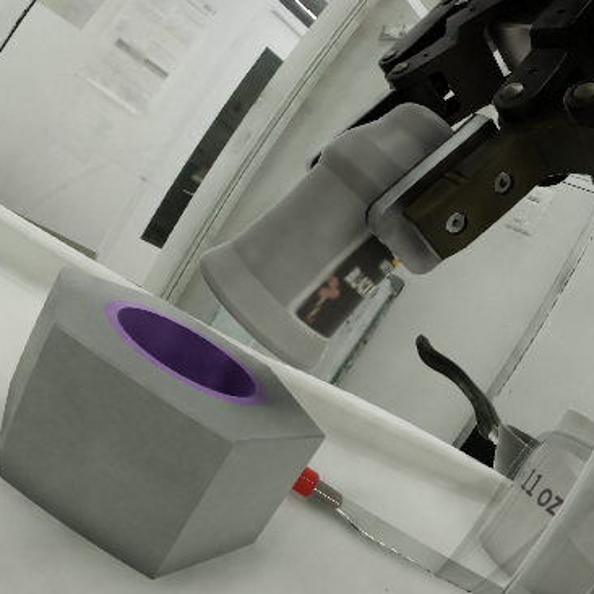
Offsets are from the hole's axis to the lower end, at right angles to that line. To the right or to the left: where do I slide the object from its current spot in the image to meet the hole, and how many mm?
To the left, 11.4 mm

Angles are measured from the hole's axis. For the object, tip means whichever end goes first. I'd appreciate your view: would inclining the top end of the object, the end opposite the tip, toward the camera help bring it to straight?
No

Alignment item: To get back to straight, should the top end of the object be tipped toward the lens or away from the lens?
The top end should be tipped 5.3° away from the lens.

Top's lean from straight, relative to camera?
5.3° toward the camera.

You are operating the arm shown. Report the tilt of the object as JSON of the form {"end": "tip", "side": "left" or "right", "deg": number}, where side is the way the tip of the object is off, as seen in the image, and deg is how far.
{"end": "tip", "side": "left", "deg": 12.7}

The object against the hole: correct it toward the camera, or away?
away

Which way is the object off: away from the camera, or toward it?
toward

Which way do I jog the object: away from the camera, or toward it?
away
